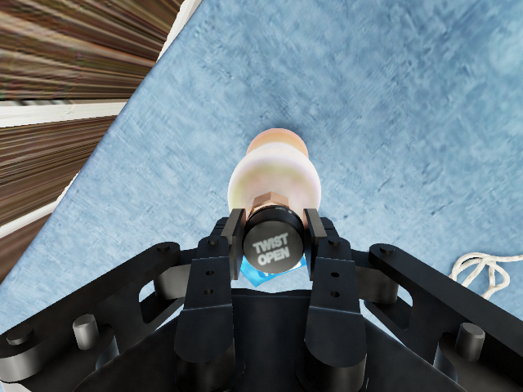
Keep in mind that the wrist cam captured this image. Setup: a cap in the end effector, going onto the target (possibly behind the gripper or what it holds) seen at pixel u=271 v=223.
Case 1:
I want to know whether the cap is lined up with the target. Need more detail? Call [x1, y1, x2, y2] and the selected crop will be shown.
[200, 160, 310, 270]
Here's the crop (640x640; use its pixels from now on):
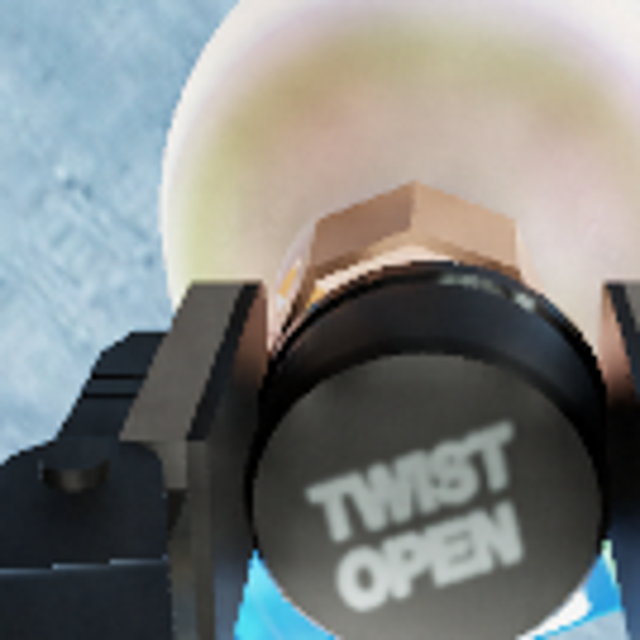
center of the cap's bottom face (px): (433, 423)
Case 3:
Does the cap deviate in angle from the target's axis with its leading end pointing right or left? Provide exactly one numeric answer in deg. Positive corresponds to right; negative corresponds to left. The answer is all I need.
0
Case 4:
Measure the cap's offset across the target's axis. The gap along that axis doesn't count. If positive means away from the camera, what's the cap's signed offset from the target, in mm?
+4.9 mm
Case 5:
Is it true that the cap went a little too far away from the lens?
Yes
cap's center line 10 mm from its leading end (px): (432, 473)
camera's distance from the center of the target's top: 15.5 cm
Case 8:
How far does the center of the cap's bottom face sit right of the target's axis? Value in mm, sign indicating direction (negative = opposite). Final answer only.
+2.0
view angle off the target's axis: 25°
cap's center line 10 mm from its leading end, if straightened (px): (432, 475)
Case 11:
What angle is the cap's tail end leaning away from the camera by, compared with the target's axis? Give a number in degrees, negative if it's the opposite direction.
-1
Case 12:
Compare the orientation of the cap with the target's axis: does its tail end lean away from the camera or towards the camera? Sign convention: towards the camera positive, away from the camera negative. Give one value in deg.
+1
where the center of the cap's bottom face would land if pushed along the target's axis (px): (433, 413)
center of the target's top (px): (413, 365)
